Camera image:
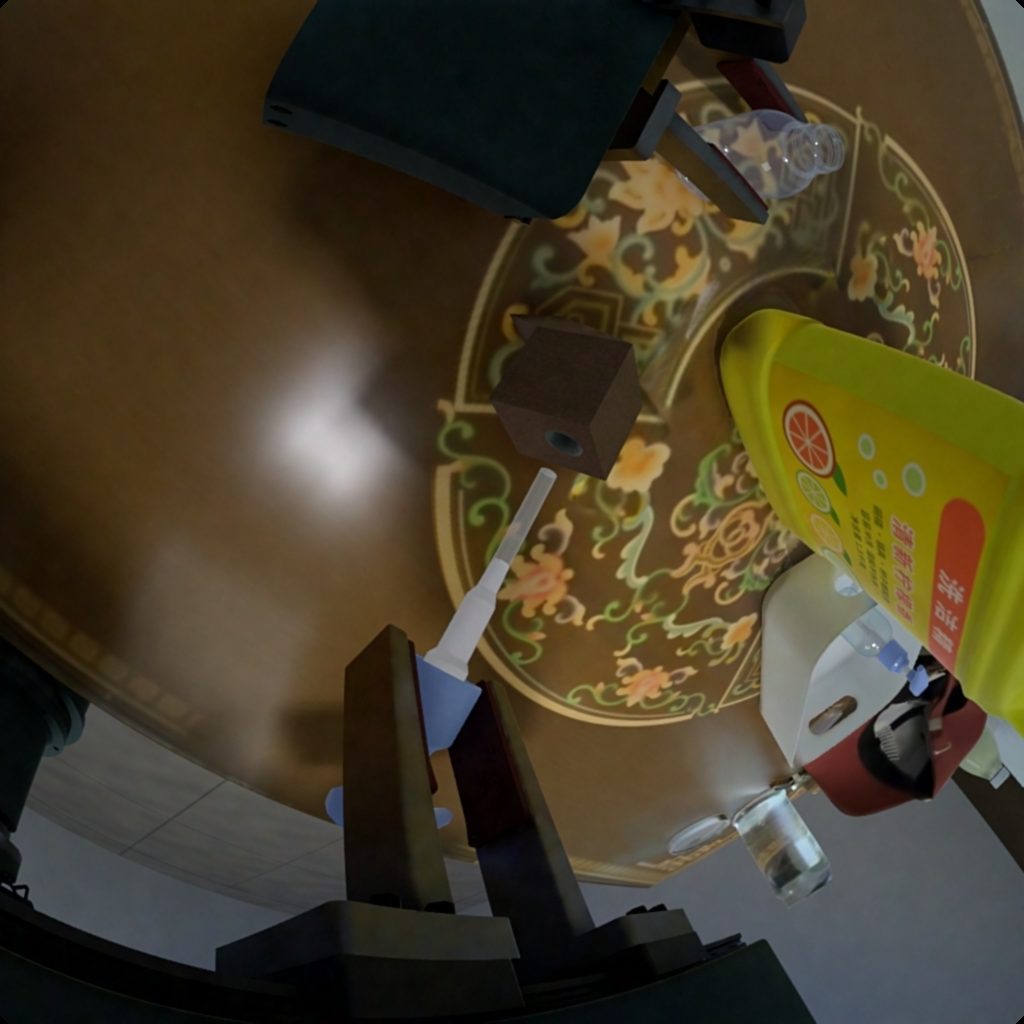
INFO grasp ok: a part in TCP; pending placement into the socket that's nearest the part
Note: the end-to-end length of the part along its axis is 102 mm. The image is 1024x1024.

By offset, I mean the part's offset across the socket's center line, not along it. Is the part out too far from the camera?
No
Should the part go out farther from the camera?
Yes
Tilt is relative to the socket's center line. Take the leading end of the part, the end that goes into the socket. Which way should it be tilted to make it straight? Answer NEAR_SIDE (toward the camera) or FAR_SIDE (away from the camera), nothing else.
NEAR_SIDE
